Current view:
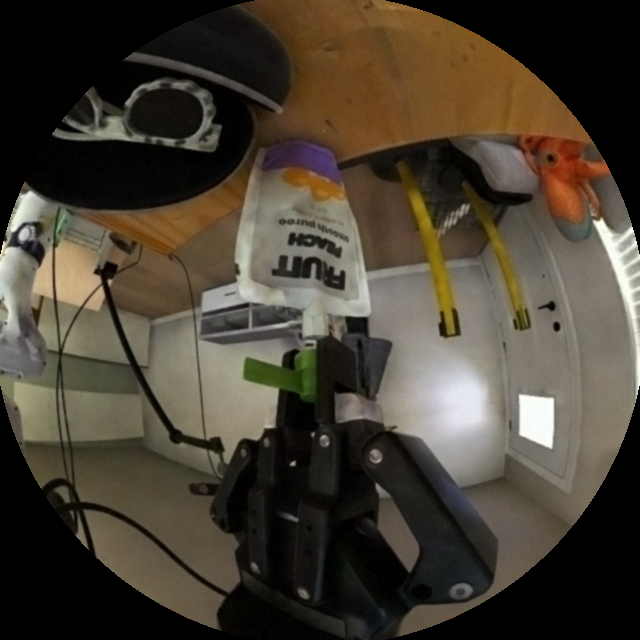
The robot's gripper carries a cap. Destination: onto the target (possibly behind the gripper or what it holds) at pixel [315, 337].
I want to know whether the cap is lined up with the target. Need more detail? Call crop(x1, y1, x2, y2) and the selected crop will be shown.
crop(260, 300, 360, 400)
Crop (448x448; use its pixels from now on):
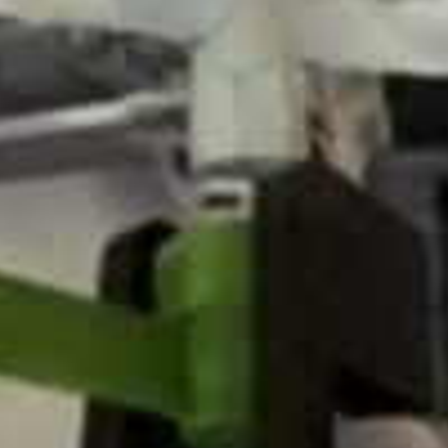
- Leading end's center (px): (240, 260)
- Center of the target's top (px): (250, 169)
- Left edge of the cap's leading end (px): (153, 264)
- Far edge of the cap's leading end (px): (243, 298)
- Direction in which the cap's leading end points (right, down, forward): [-0.06, -0.78, 0.62]
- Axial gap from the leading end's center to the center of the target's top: 9.2 mm
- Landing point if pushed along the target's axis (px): (235, 174)
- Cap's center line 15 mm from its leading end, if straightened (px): (249, 402)

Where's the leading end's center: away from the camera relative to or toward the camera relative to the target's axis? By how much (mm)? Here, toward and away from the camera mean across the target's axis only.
Unclear from this view: probably between 6.0 mm toward and 5.0 mm away. I'd look again from closer, or from another side.

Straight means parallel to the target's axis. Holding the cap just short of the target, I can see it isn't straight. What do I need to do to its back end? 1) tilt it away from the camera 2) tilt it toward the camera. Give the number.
1

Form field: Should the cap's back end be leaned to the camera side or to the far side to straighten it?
The back end should be leaned 23° to the far side.

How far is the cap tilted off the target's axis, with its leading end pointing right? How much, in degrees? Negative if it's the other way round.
0

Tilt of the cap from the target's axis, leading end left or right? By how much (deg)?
0°

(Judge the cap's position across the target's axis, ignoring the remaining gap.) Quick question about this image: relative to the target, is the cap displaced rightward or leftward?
It's displaced leftward.
